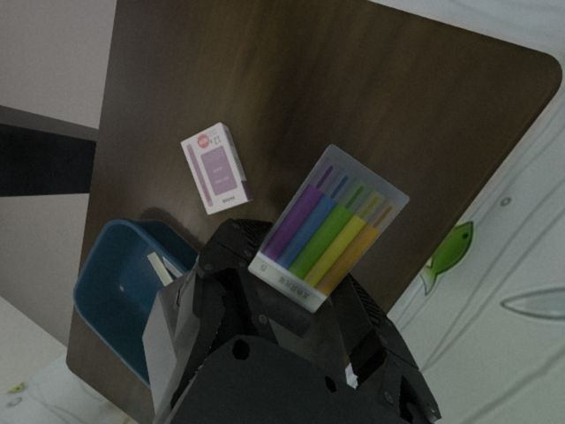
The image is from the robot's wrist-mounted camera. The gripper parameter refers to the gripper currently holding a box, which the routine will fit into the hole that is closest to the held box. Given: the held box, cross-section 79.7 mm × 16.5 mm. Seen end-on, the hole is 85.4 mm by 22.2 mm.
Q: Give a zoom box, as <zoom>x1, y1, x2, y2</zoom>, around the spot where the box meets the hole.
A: <zoom>120, 104, 440, 424</zoom>
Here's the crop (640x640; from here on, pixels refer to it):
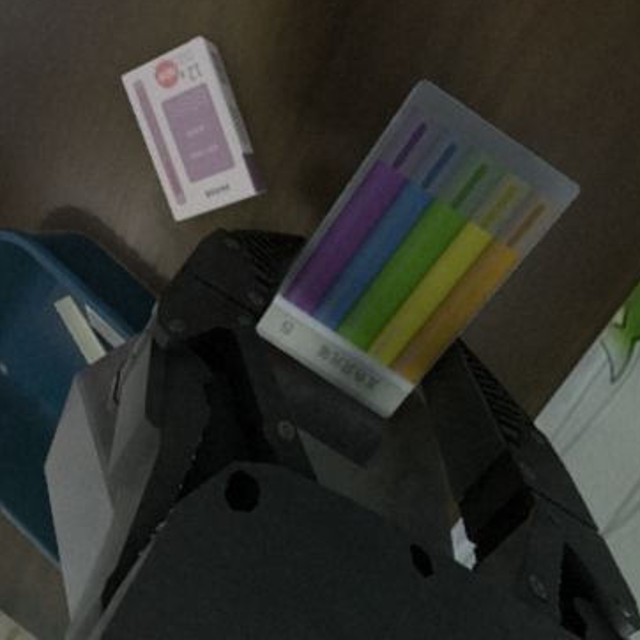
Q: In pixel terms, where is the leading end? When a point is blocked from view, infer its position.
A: (320, 366)
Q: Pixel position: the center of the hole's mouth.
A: (295, 401)
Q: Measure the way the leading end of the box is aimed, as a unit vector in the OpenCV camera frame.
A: [-0.55, 0.81, 0.19]
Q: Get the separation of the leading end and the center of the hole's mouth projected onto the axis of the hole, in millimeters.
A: 5.5 mm
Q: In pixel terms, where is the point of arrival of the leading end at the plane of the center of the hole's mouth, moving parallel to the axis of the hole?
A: (315, 375)
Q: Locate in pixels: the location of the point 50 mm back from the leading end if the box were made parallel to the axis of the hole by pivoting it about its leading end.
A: (367, 285)
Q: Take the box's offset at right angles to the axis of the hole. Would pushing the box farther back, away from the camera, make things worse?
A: Yes
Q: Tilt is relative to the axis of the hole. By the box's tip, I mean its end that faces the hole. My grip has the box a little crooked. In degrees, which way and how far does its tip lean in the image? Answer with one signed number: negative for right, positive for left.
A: 7°
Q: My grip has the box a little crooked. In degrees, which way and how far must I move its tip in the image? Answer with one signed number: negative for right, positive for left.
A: -7°
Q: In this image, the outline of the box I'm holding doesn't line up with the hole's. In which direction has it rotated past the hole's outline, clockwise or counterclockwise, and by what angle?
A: Counterclockwise, 7°.
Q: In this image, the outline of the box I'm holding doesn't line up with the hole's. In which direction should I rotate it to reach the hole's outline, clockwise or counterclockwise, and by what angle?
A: Clockwise, 7°.
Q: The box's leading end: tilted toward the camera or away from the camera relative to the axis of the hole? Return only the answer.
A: Toward
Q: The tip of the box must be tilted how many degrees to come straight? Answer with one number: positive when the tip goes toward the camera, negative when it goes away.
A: -5°
